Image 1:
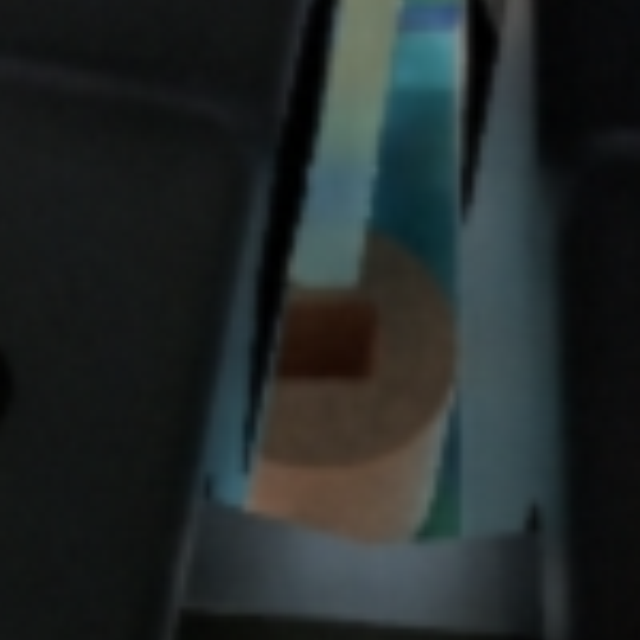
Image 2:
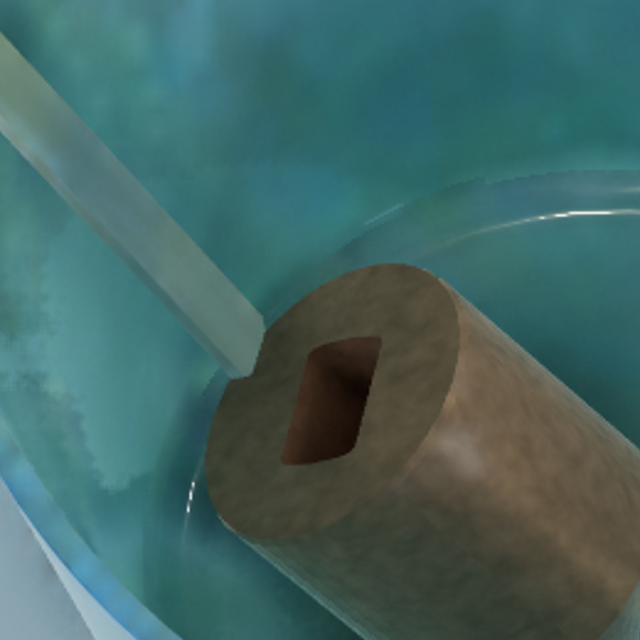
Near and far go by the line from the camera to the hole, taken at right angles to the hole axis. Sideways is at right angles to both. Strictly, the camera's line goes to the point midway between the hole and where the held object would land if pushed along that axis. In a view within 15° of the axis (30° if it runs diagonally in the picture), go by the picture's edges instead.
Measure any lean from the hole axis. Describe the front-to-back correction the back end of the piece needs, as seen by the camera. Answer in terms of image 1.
Leaning away from the camera
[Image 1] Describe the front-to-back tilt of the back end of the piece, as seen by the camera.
Leaning toward the camera
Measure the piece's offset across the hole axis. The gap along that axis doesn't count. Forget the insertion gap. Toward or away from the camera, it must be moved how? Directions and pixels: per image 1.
Toward the camera
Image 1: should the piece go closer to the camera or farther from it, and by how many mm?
closer to the camera, 1.9 mm
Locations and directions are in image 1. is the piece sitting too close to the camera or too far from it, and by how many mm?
too far from the camera, 1.9 mm
